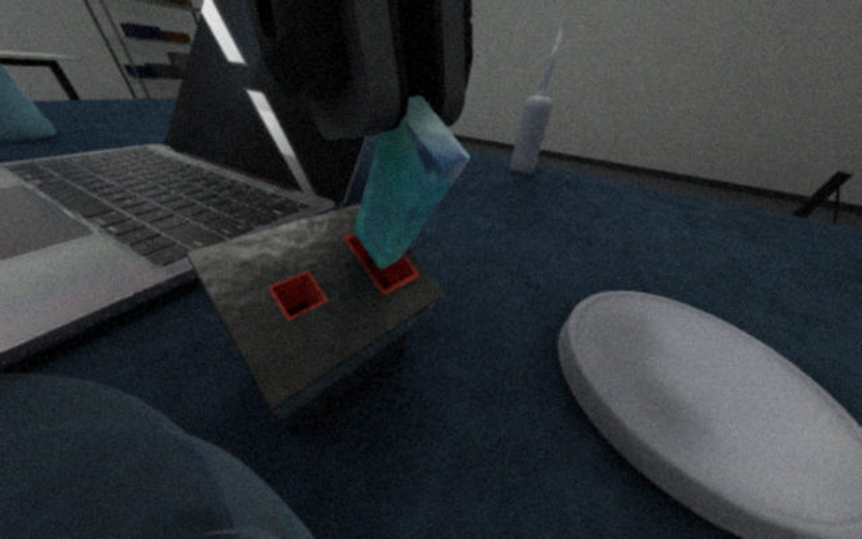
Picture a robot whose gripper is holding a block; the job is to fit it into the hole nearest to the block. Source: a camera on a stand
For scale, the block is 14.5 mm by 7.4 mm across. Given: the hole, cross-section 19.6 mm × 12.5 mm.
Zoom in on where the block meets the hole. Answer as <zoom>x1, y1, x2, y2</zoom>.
<zoom>210, 10, 530, 330</zoom>
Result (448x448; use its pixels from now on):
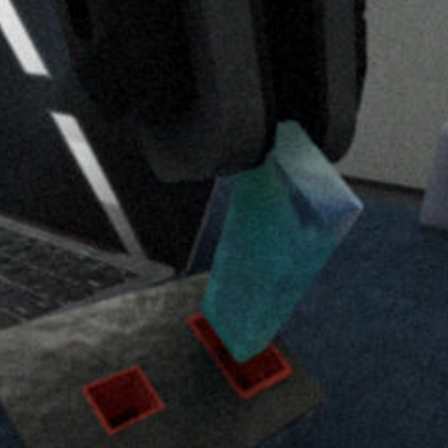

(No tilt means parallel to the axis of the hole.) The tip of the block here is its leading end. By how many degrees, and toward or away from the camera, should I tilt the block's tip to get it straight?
6 degrees, toward the camera.

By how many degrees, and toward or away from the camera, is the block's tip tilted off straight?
6 degrees, away from the camera.

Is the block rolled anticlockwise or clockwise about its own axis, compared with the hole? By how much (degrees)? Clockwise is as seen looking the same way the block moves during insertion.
Anticlockwise, 3 deg

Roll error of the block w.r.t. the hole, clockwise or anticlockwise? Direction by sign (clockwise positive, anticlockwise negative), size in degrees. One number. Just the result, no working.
-3

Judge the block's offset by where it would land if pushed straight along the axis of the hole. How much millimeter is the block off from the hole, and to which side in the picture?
2.8 mm to the left

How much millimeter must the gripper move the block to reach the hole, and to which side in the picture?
2.8 mm to the right

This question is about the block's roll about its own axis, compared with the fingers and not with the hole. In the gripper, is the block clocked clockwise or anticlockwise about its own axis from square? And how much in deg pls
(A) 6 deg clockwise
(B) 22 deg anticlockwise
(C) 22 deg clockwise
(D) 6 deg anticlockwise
D

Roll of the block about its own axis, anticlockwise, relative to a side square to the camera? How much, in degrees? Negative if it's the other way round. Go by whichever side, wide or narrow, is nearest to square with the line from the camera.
-33
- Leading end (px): (232, 330)
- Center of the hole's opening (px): (240, 345)
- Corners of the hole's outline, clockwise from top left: (192, 321), (238, 304), (286, 368), (242, 392)
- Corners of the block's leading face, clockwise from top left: (198, 310), (227, 297), (265, 349), (238, 365)
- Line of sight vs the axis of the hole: 35 deg
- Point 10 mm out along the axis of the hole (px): (252, 319)
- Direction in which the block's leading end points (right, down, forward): [-0.39, 0.38, 0.84]
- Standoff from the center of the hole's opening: 3.8 mm
